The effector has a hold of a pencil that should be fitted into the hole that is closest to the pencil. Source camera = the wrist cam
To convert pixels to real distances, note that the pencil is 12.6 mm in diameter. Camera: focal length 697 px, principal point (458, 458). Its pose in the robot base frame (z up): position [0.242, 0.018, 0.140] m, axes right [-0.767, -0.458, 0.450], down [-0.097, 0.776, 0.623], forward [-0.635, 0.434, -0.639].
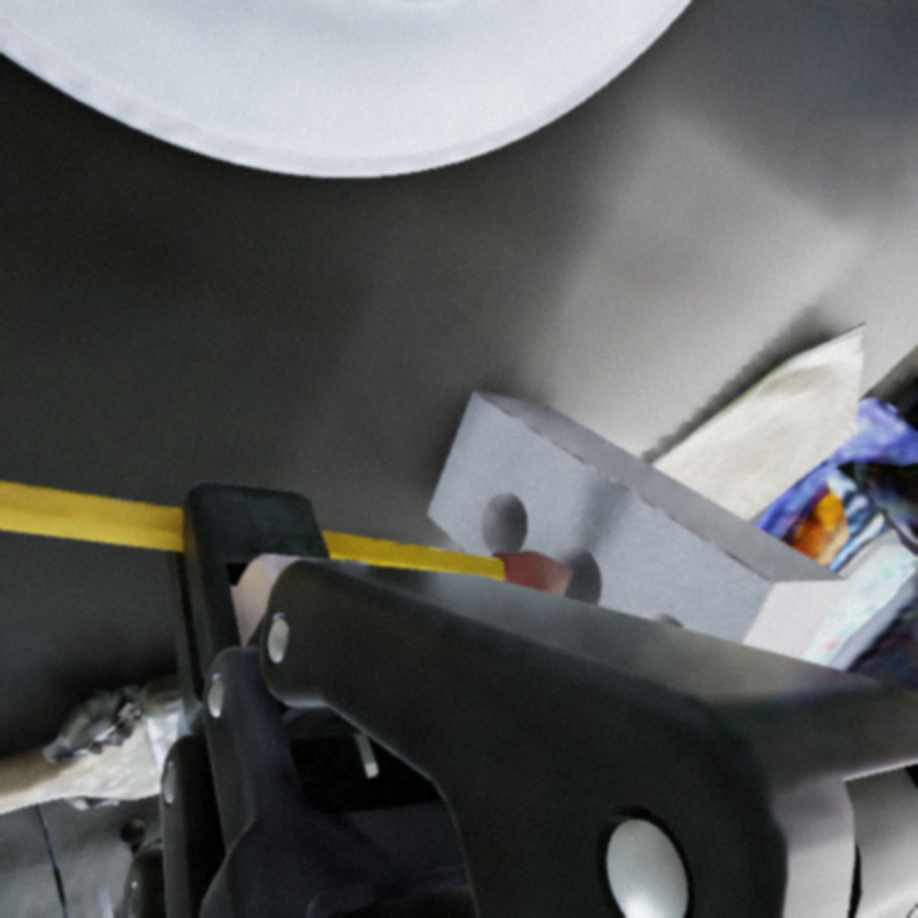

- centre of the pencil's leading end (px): (566, 583)
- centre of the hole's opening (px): (572, 582)
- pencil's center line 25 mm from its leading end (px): (482, 572)
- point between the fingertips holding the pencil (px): (241, 519)
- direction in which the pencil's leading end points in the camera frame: [0.82, 0.20, 0.54]
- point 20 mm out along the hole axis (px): (512, 583)
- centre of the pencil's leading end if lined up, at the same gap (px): (565, 582)
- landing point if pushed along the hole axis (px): (573, 583)
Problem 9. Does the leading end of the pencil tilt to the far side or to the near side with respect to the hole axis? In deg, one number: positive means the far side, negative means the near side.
-5
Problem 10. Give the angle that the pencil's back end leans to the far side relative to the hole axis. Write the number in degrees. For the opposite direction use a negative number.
5
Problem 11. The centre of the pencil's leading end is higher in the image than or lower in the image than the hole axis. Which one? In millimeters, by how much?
0.3 mm lower
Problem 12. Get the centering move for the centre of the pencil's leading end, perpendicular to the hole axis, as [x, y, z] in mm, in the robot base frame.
[0.0, 0.1, -0.5]
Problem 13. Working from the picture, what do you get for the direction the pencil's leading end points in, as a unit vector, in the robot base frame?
[-0.99, 0.02, 0.14]
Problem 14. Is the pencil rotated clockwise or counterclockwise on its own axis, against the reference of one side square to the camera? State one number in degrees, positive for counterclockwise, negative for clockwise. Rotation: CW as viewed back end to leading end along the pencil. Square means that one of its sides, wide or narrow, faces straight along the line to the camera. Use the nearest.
-28
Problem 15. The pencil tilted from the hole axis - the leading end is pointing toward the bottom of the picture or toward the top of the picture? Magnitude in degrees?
7 degrees down
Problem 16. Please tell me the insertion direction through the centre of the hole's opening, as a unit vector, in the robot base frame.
[-1.00, 0.00, 0.00]
